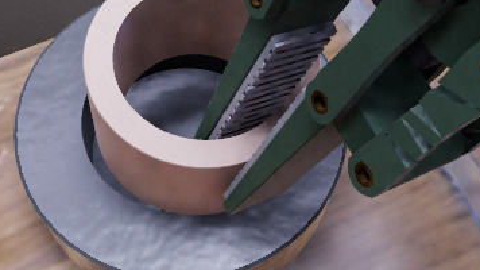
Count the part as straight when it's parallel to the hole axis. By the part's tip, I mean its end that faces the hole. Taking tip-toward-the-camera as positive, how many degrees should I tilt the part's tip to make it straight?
2 degrees
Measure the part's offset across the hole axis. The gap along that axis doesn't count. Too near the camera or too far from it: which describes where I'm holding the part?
Too near the camera.
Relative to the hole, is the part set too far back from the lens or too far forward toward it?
Too far forward toward the lens, 4.4 mm.
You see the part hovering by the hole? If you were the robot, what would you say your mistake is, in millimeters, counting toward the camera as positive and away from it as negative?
+4.4 mm
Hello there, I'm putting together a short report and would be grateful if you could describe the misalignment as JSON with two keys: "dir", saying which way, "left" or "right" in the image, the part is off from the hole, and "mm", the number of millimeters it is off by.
{"dir": "right", "mm": 5.3}
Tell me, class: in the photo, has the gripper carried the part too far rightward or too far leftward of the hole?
It has carried it too far rightward.
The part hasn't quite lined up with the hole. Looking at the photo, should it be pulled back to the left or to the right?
It should be pulled back to the left.
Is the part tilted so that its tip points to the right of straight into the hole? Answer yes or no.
no
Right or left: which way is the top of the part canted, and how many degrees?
Right, 4 degrees
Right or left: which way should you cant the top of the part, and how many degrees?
Left, 4 degrees
